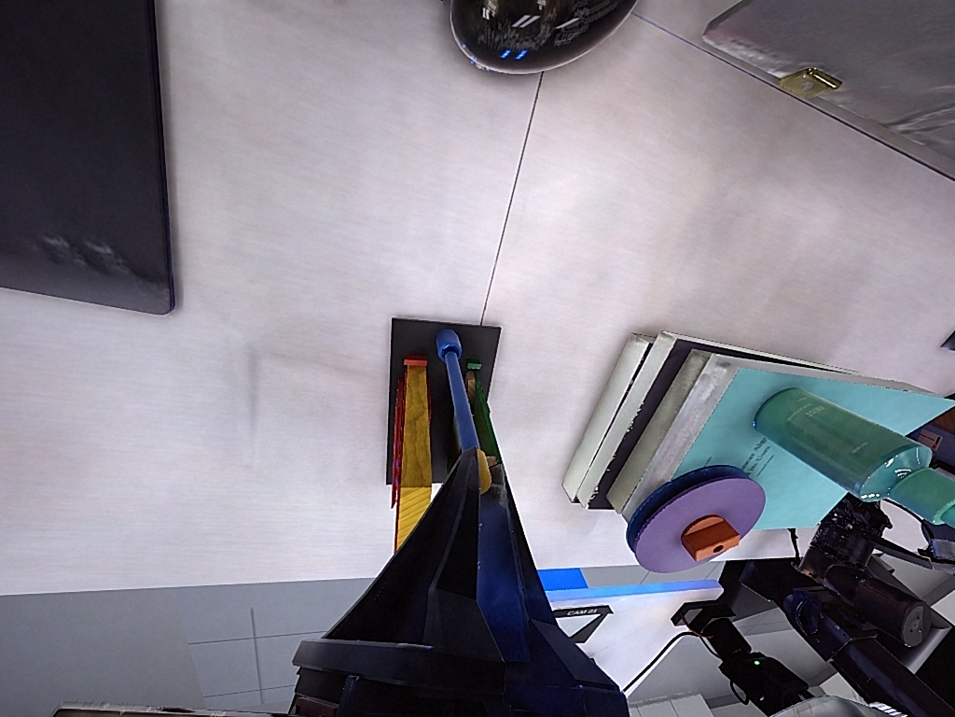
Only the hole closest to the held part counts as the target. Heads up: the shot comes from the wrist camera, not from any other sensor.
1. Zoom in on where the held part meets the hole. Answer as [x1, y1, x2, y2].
[410, 310, 510, 410]
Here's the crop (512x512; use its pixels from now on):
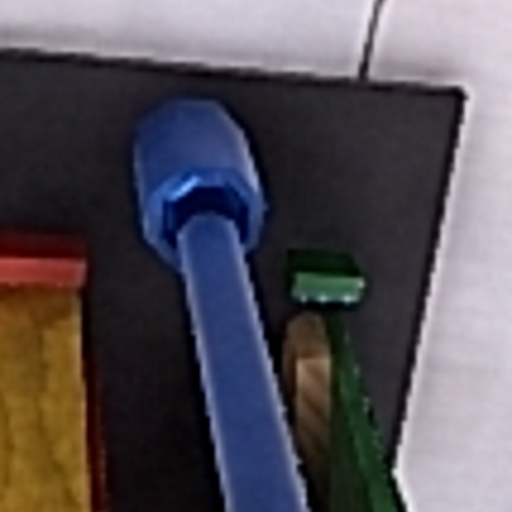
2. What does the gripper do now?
Shift the held part 1.8 mm nearer to the camera. Then push it straight in.
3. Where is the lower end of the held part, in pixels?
[206, 231]
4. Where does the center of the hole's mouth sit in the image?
[205, 220]
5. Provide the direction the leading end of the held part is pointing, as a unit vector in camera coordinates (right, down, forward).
[-0.17, -0.45, 0.88]
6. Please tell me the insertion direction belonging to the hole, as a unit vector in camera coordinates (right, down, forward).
[-0.18, -0.43, 0.88]
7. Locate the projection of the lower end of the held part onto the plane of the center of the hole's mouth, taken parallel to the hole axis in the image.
[206, 230]
